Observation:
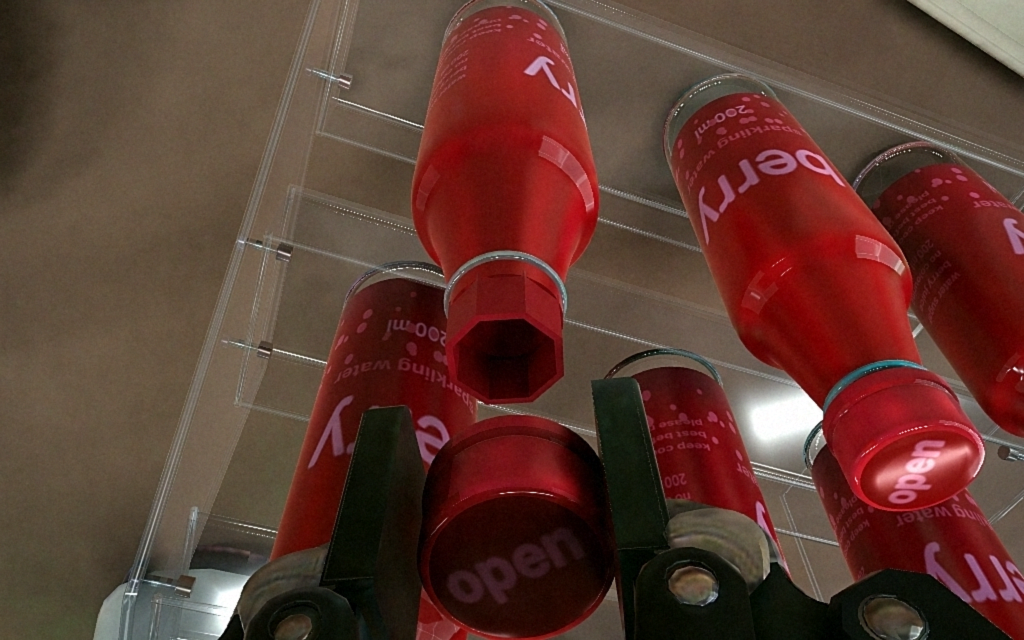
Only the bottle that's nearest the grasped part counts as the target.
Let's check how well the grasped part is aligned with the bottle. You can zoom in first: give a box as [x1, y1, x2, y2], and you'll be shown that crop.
[290, 170, 760, 640]
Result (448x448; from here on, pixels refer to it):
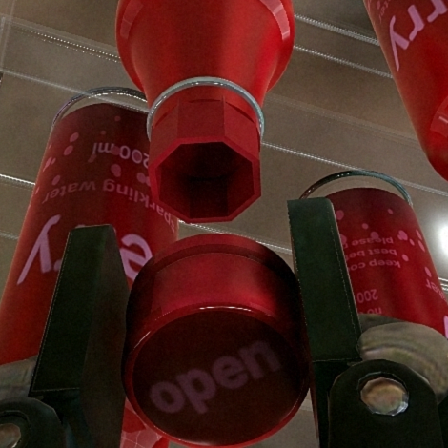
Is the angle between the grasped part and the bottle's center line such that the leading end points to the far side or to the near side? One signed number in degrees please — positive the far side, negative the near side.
14
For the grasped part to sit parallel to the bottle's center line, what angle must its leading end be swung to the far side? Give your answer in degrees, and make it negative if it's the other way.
-14
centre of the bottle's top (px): (205, 181)
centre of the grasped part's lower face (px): (215, 310)
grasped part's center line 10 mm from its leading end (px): (216, 348)
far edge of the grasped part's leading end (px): (216, 381)
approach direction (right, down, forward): [-0.01, -0.59, 0.81]
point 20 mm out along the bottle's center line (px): (205, 251)
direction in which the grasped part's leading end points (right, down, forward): [0.00, -0.38, 0.93]
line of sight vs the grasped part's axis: 35 degrees
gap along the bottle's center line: 33.3 mm
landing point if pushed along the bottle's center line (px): (213, 183)
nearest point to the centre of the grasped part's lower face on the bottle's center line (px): (205, 309)
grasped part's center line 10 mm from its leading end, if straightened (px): (216, 360)
